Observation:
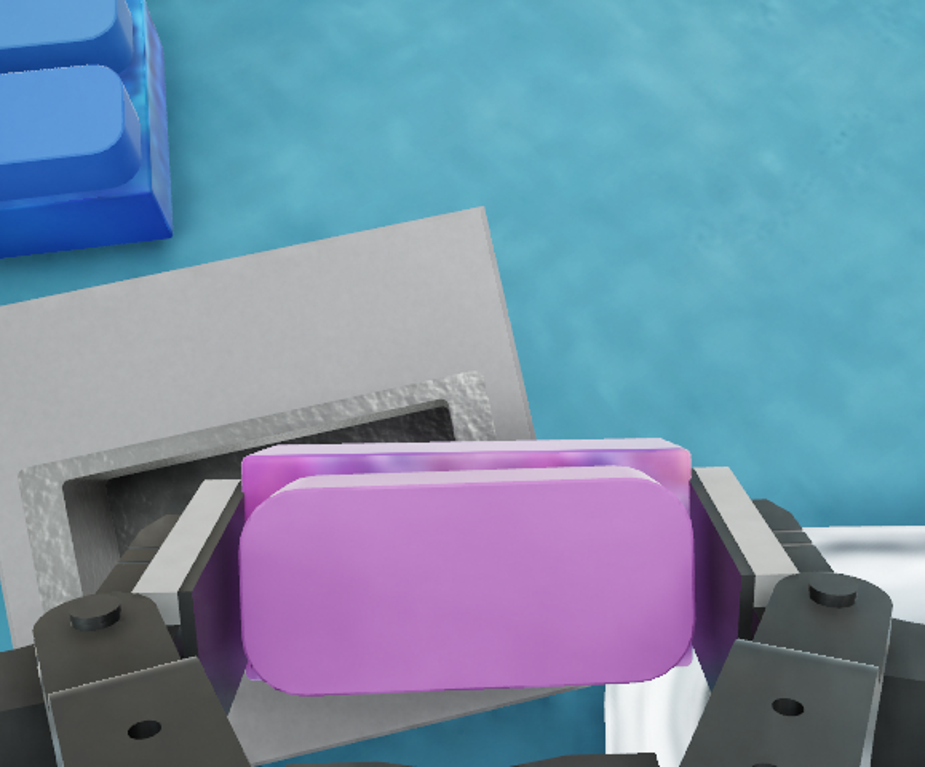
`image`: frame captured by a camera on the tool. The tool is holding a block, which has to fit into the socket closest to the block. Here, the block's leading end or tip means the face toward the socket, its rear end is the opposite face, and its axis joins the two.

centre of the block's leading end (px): (471, 539)
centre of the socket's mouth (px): (276, 536)
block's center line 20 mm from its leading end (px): (473, 562)
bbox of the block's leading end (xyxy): [271, 437, 667, 642]
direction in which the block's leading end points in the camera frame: [-0.05, -0.02, 1.00]
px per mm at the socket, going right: 6.2
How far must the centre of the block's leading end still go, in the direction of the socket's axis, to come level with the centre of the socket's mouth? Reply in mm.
Hard to tell from nearly end-on: probably 0 to 11 mm. A side view would help.
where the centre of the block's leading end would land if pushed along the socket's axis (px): (470, 536)
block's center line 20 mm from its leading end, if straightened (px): (473, 548)
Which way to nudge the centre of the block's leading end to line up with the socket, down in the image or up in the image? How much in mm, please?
0.0 mm
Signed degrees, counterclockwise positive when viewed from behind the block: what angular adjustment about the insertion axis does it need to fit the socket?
+11
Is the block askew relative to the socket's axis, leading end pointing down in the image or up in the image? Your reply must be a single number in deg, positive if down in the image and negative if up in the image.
-5
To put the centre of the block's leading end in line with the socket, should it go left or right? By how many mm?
31.5 mm left
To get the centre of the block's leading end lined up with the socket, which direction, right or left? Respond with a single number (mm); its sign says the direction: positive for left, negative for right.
31.5
